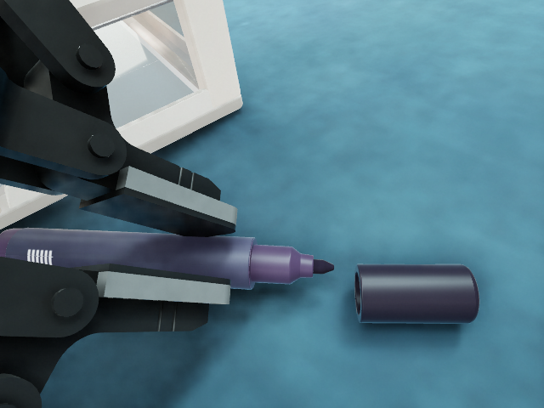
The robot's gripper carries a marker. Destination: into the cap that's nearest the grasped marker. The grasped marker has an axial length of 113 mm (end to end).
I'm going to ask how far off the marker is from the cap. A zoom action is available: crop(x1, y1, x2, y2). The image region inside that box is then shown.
crop(250, 190, 410, 350)
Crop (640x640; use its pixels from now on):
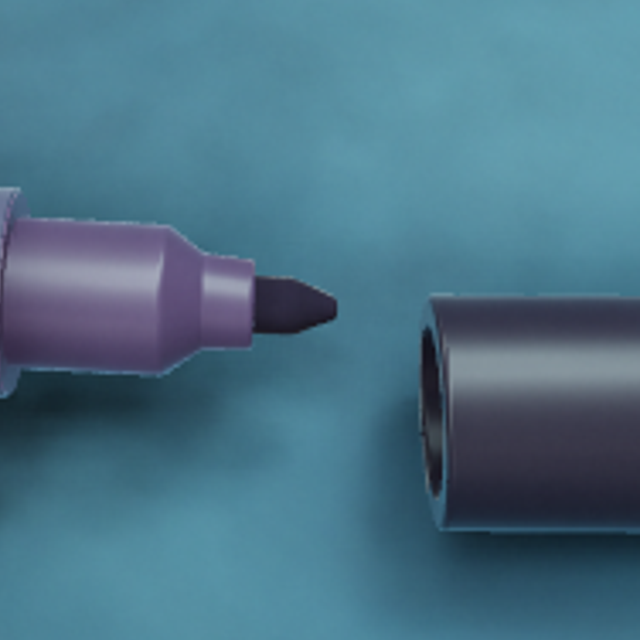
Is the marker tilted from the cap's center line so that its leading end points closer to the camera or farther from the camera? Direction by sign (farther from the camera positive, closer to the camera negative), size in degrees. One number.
0
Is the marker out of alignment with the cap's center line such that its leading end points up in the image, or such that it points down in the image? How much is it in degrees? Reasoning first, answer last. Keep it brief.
Leading end at (337, 308)
20 mm back along its center line: (84, 295)
If it were straight, that would be at (83, 309)
The difference has a component of 14.3 px up in the image
At about 12.7 px/mm, that's 14.3 / 12.7 = 1.1 mm
Its rear end leans asin(1.1 / 20) = 3° that way, so its leading end points down in the image
=> 3° down
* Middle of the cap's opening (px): (431, 410)
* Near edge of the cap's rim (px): (442, 413)
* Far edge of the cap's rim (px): (421, 407)
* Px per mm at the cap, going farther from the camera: 1.7
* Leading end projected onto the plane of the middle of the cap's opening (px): (427, 308)
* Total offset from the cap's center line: 7.8 mm
